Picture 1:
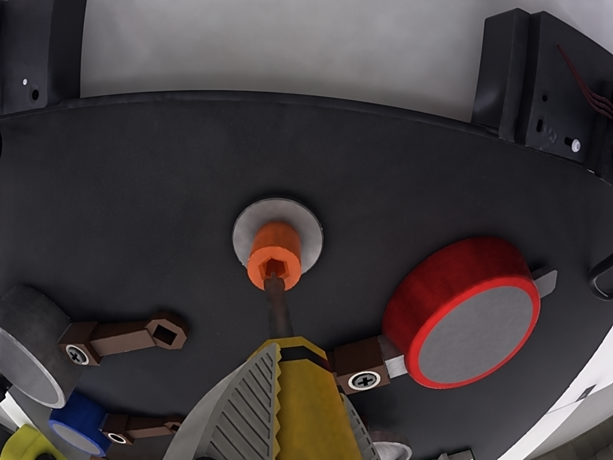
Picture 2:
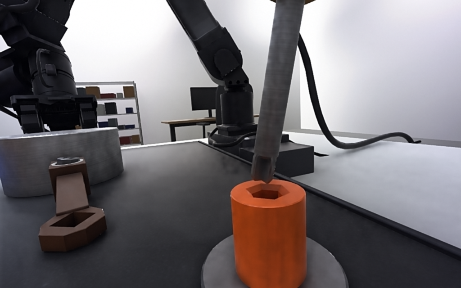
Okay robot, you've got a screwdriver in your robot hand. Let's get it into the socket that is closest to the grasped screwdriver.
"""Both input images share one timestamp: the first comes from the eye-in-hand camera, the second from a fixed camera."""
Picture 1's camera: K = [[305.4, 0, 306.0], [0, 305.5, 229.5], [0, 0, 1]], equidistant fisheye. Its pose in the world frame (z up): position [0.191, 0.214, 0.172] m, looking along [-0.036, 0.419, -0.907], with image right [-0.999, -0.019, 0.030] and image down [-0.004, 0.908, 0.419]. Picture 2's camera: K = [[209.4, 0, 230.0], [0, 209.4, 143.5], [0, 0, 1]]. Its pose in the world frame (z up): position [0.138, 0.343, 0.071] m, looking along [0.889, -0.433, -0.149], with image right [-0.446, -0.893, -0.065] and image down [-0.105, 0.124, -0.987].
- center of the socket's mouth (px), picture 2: [266, 190]
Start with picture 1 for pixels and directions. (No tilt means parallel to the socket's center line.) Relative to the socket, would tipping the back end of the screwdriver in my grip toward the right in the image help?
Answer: No
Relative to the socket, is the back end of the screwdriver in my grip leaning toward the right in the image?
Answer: Yes
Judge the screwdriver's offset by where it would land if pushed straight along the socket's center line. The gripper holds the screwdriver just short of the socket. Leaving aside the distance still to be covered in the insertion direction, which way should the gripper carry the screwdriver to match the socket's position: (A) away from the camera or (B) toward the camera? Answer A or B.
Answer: B
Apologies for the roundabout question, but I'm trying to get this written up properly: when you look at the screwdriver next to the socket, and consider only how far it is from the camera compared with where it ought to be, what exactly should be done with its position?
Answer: Move it closer to the camera
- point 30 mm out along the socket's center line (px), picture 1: [269, 307]
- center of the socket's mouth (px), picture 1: [273, 270]
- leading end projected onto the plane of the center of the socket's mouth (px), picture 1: [274, 274]
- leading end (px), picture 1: [273, 279]
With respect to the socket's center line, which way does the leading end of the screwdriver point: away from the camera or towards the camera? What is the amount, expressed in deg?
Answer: 9.2° away
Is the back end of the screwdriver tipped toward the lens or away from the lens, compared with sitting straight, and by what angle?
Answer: Toward the lens, 9.2°
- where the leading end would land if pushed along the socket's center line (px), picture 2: [262, 191]
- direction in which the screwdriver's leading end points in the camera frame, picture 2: [-0.12, 0.97, 0.20]
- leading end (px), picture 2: [261, 179]
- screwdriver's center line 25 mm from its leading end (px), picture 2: [272, 113]
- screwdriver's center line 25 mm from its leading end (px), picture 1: [277, 304]
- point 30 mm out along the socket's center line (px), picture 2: [263, 111]
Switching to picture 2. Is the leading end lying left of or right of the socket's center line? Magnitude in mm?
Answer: 1.8 mm left
